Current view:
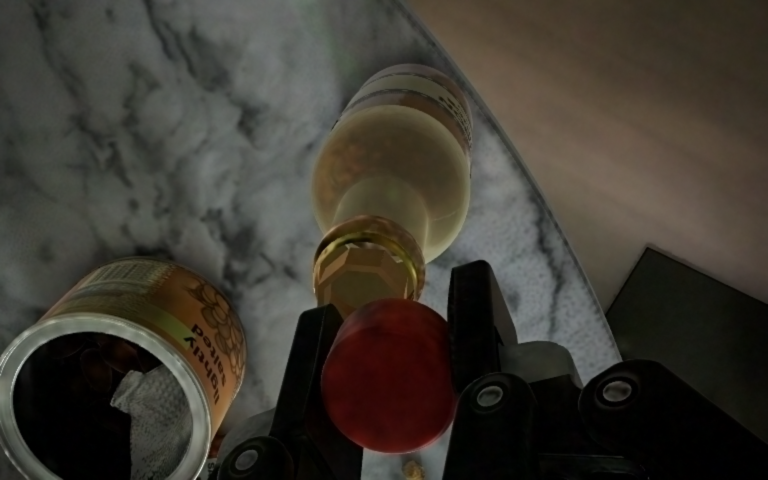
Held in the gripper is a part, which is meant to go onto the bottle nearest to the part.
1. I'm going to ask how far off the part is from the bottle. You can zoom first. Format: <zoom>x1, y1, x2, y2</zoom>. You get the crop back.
<zoom>300, 190, 570, 460</zoom>
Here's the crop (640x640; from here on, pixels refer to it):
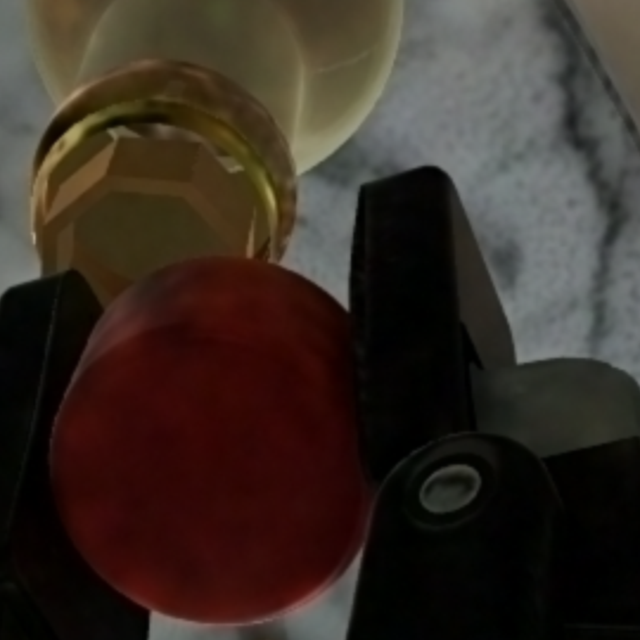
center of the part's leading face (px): (232,400)
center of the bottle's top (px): (142,274)
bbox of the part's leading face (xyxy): [80, 255, 387, 538]
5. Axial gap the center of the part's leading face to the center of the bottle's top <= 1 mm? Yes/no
no
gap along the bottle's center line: 0.0230 m
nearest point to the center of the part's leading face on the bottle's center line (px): (107,390)
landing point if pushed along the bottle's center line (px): (253,281)
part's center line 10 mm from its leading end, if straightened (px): (221,461)
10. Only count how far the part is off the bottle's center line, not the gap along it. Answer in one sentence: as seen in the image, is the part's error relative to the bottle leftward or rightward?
Its error is rightward.
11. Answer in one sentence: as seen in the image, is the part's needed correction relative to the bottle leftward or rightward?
Its needed correction is leftward.
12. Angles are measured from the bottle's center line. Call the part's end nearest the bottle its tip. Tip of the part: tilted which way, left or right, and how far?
2° to the right
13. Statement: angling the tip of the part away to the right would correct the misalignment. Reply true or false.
false
